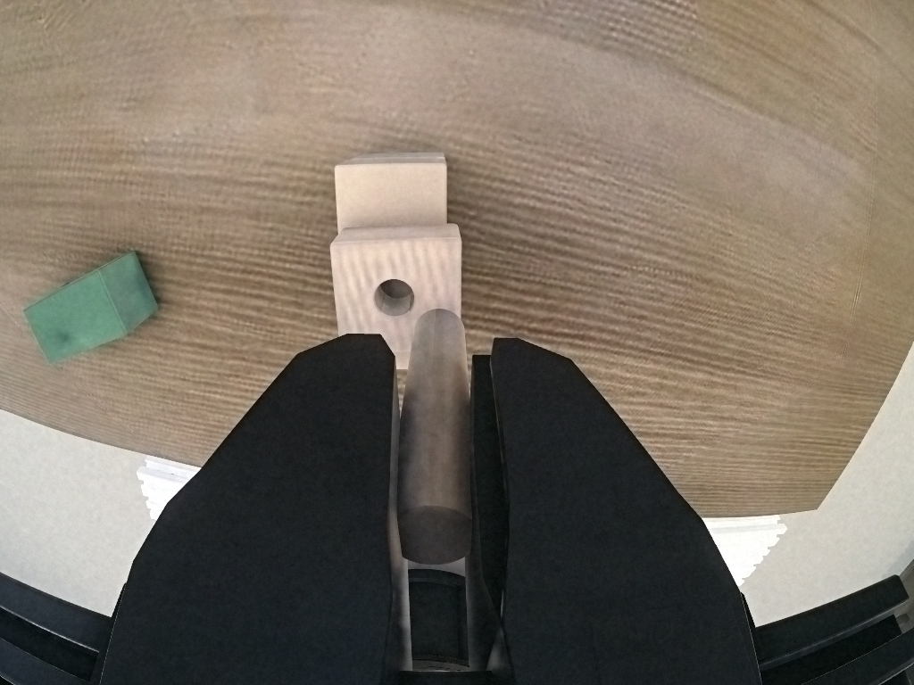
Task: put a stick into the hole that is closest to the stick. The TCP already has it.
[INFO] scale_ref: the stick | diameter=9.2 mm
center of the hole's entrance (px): (394, 299)
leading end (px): (439, 331)
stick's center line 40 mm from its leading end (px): (433, 484)
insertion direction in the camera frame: [-0.04, -0.45, 0.89]
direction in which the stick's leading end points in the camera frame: [-0.02, -0.44, 0.90]
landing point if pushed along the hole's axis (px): (438, 283)
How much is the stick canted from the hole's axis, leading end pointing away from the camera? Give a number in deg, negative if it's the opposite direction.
0
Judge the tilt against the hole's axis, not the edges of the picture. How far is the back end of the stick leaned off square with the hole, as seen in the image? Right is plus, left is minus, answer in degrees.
-2°
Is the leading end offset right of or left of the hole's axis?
right
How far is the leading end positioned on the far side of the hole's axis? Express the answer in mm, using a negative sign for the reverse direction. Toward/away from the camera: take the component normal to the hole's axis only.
-5
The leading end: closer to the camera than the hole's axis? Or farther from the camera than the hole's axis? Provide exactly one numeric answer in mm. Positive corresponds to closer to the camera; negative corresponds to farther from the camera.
5
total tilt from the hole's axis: 2°
